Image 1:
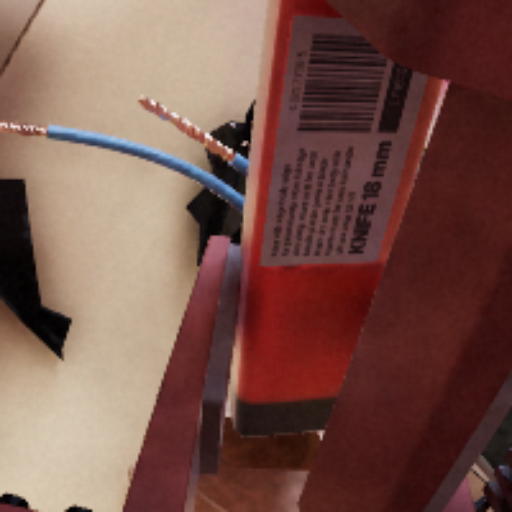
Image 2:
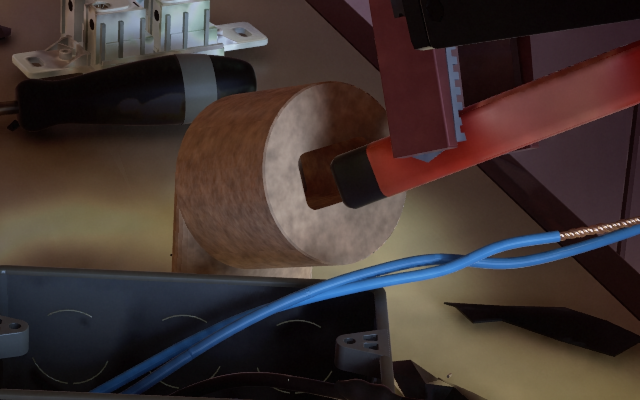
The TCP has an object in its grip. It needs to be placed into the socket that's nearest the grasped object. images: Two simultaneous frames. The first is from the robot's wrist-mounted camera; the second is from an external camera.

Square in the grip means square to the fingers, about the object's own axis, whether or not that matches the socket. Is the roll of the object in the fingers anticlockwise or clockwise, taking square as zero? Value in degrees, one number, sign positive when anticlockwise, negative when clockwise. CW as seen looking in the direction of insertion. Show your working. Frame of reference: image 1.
Across its leading end, its midline runs from (231, 415) to (332, 407)
Square in the fingers, that would run from (231, 405) to (333, 416)
So it's rolled about 13° anticlockwise
Final answer: 13
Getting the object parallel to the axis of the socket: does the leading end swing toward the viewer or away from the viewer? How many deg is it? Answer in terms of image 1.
toward, 15°
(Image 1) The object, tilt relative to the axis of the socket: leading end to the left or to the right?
right
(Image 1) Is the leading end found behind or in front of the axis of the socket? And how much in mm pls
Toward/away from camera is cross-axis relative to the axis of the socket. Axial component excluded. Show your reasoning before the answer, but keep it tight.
Image 1: leading end at (282, 411), socket at (273, 443)
Image 2: leading end at (360, 177), socket at (337, 172)
Let g be the gap along the axis, d the offset away from image 1's camera, and s the offset to the right in image 1
s ≈ -0.8 mm
In image 1 it looks 7.9 mm out along the axis: 0.72 g + 0.7 d = 7.9
In image 2 it looks 1.8 mm across the axis (down is positive): 0.96 d - 0.29 s = 1.8
Solving: g = 9.4 mm, d = 1.6 mm
Final answer: behind, 1.6 mm
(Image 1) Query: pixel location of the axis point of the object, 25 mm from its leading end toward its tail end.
(296, 344)
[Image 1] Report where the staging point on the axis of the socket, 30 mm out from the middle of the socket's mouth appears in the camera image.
(311, 351)
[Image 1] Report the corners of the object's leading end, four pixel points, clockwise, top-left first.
(228, 390), (326, 382), (339, 432), (236, 441)
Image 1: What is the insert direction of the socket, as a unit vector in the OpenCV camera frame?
[-0.32, 0.82, 0.47]
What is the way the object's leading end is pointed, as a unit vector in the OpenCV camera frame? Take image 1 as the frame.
[-0.16, 0.72, 0.67]
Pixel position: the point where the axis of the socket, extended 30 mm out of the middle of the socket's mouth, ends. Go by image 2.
(406, 166)
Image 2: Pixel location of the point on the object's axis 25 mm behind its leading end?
(427, 151)
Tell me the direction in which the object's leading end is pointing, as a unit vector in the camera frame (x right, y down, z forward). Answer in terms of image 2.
[-0.71, 0.27, 0.65]
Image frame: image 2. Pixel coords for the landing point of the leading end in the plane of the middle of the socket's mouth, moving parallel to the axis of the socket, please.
(339, 179)
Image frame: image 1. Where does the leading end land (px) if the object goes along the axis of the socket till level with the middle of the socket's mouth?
(271, 438)
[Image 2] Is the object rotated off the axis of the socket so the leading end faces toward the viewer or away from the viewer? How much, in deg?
toward, 10°
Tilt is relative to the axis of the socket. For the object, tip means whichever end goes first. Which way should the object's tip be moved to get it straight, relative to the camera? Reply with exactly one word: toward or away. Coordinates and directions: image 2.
away
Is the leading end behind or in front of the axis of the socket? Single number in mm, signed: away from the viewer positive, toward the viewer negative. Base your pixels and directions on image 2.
0.3
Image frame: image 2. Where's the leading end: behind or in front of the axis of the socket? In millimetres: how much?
behind, 0.3 mm
